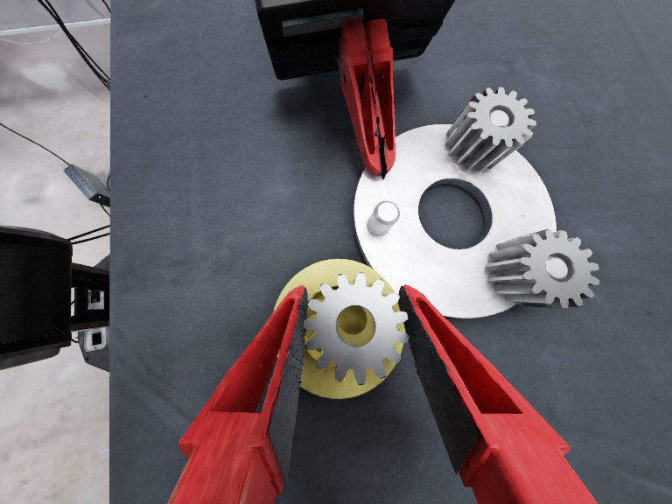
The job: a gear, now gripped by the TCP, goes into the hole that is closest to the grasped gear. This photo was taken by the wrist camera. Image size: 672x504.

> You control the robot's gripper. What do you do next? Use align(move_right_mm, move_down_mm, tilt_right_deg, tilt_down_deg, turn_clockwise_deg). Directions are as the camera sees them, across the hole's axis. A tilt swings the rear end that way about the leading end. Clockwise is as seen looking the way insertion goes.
align(-6.7, 4.3, 3, 2, 0)
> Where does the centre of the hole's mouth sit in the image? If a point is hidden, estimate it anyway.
(338, 325)
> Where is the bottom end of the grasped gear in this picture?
(352, 319)
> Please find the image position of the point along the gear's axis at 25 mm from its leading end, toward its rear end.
(355, 325)
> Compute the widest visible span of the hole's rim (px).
82 px
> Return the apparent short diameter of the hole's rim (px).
78 px
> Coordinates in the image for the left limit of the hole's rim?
(299, 325)
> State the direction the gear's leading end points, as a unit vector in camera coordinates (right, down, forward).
[0.02, 0.21, 0.98]
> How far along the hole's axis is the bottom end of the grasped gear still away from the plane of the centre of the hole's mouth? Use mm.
Hard to tell when looking along the axis: about 3 to 16 mm. A look from the side would help.
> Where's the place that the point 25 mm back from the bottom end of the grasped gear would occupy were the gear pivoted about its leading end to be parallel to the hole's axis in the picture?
(358, 327)
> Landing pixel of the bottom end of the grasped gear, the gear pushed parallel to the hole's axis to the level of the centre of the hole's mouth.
(350, 316)
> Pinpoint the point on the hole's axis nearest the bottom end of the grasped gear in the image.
(339, 327)
